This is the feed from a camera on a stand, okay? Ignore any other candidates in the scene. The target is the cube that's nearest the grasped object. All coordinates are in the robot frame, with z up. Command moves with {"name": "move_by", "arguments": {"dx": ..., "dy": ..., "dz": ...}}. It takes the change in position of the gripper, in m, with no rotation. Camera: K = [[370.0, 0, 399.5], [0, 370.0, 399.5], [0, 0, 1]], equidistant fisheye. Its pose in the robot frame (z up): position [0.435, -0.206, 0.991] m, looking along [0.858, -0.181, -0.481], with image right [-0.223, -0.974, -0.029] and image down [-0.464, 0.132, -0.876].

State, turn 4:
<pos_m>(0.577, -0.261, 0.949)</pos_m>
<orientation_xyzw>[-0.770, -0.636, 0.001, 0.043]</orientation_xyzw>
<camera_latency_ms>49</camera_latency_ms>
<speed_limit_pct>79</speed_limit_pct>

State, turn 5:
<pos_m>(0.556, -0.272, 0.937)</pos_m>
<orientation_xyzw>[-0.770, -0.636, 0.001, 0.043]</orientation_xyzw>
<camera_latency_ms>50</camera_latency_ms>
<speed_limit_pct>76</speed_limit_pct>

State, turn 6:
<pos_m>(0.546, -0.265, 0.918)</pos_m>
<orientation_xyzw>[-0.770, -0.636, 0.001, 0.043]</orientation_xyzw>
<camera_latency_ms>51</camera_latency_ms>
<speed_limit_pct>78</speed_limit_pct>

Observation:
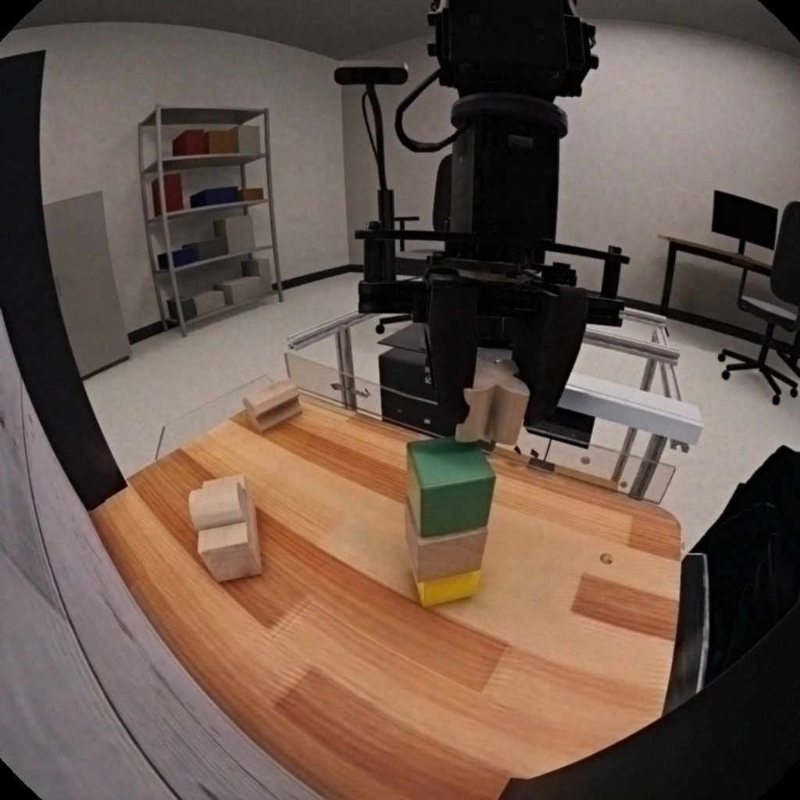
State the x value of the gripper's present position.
0.546 m
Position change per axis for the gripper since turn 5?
(-0.010, 0.007, -0.019)
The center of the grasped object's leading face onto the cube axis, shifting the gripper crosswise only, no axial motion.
{"name": "move_by", "arguments": {"dx": -0.009, "dy": 0.018, "dz": 0.000}}
